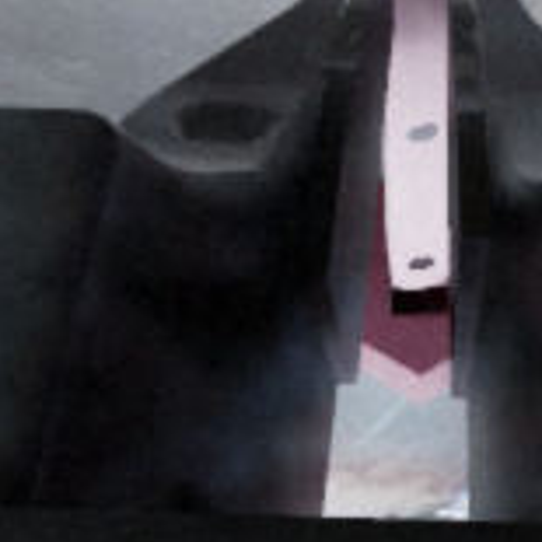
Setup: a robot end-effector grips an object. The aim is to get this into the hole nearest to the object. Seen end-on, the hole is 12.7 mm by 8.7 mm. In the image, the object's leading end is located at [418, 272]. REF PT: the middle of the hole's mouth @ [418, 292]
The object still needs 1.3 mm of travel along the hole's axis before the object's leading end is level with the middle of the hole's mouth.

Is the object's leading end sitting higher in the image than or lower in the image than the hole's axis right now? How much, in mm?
4 mm higher

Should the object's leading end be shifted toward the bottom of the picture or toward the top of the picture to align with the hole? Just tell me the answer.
Down

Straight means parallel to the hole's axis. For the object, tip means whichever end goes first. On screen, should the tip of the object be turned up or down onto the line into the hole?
up

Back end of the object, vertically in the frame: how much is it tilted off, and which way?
12°, up

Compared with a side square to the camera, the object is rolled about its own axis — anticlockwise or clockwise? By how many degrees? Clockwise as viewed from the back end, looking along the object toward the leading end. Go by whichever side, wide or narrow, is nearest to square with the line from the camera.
9° anticlockwise

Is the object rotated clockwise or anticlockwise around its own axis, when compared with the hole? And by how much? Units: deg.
7° anticlockwise

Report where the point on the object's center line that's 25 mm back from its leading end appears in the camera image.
[418, 210]

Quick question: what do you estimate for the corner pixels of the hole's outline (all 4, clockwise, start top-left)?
[387, 271], [448, 269], [450, 313], [388, 315]

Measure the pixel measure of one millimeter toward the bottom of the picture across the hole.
5.0

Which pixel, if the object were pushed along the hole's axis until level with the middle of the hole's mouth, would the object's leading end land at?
[418, 273]
